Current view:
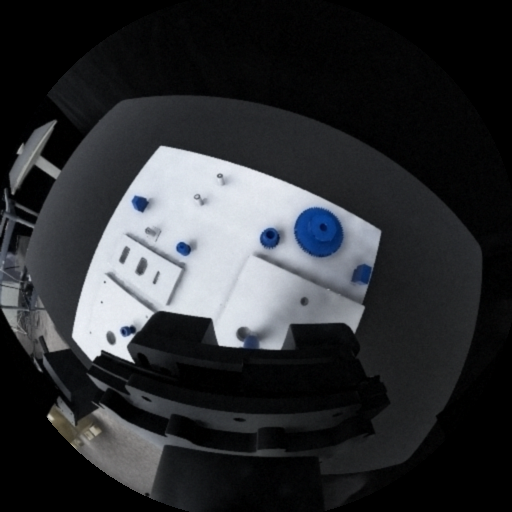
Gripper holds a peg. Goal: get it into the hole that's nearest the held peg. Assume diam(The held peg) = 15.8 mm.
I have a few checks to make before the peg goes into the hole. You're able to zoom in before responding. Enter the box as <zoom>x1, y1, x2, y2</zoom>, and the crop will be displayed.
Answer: <zoom>210, 290, 310, 390</zoom>
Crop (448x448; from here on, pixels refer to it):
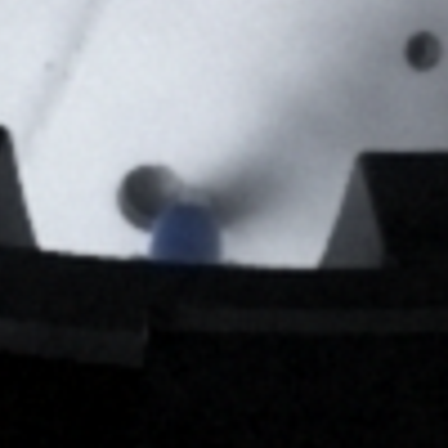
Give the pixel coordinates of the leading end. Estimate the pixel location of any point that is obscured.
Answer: [187, 233]
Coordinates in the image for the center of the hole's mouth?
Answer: [153, 198]
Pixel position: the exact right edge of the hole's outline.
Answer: [189, 199]
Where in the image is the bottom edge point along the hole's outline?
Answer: [153, 232]
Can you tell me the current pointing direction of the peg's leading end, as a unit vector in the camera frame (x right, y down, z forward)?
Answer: [0.01, 0.06, 1.00]
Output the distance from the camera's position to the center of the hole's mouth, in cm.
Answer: 19.8 cm
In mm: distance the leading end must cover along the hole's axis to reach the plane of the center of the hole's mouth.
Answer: Can't tell exactly from nearly end-on: probably 0 to 15 mm. A look from the side would help.
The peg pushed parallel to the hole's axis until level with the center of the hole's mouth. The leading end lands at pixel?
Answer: [188, 225]
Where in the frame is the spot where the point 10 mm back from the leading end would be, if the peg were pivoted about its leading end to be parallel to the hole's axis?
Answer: [185, 246]
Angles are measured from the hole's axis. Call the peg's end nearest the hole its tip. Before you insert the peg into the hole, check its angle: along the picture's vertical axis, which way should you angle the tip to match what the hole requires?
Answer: Down
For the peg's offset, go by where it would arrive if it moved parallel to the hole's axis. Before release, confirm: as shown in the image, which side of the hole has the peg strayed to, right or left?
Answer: Right
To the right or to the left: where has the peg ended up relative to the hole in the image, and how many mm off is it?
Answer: To the right, 8 mm
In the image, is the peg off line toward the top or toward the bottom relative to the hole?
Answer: Toward the bottom
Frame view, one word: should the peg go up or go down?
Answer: up
